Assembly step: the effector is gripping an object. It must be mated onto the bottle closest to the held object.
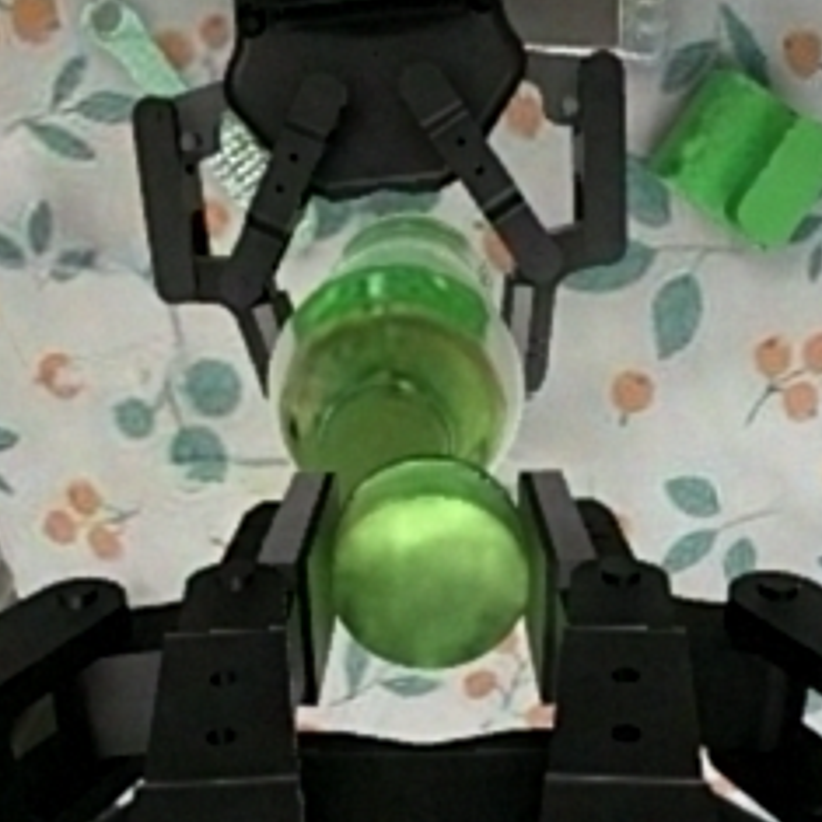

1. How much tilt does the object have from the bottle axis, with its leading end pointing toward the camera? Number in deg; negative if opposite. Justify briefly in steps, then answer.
Leading end at (429, 540)
10 mm back along its center line: (429, 568)
If it were straight, that would be at (428, 568)
The difference has a component of 0.0 px away from the camera
At about 5.82 px/mm, that's 0.0 / 5.82 = 0.0 mm
Its tail end leans asin(0.0 / 10) = 0° that way
Final answer: 0
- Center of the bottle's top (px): (382, 477)
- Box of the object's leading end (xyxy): [336, 453, 522, 621]
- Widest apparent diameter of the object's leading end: 187 px
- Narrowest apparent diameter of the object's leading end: 167 px
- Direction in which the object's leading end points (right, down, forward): [-0.03, -0.24, 0.97]
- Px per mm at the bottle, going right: 5.3
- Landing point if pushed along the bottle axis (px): (431, 478)
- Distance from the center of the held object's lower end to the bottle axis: 9.3 mm
